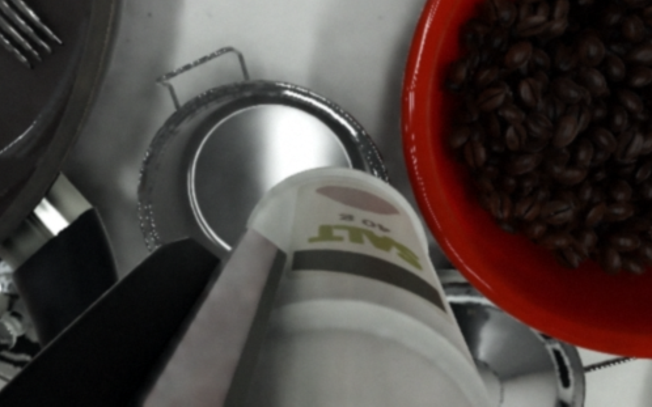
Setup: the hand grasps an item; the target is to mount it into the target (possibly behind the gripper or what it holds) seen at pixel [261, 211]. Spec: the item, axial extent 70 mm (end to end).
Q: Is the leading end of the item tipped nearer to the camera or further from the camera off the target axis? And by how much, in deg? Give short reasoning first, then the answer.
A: Leading end at [332, 254]
30 mm back along its center line: [334, 330]
If it were straight, that would be at [337, 332]
The difference has a component of 0.6 px nearer to the camera
At about 5.07 px/mm, that's 0.6 / 5.07 = 0.1 mm
Its back end leans asin(0.1 / 30) = 0° that way
Answer: 0°

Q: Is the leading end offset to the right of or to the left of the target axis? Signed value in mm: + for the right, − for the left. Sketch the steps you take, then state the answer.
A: Leading end at [332, 254], target at [261, 211]
Gap along the axis ≈ 46.8 mm
Pushed straight in, it lands at [328, 197]
Its miss has a component of 63.3 px to the right
Scale that way ≈ 2.63 px/mm
Offset = 63.3 / 2.63 = 24.1 mm
Answer: 24.1

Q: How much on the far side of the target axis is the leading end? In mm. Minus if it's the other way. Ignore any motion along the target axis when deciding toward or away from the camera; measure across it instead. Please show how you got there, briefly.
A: Leading end at [332, 254], target at [261, 211]
Gap along the axis ≈ 46.8 mm
Pushed straight in, it lands at [328, 197]
Its miss has a component of 28.0 px nearer to the camera
Scale that way ≈ 2.51 px/mm
Offset = 28.0 / 2.51 = 11.2 mm
Answer: -11.2
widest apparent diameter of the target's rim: 250 px
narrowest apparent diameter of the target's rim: 234 px
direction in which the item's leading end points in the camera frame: [0.11, -0.17, 0.98]
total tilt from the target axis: 1°
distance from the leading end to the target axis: 26.5 mm
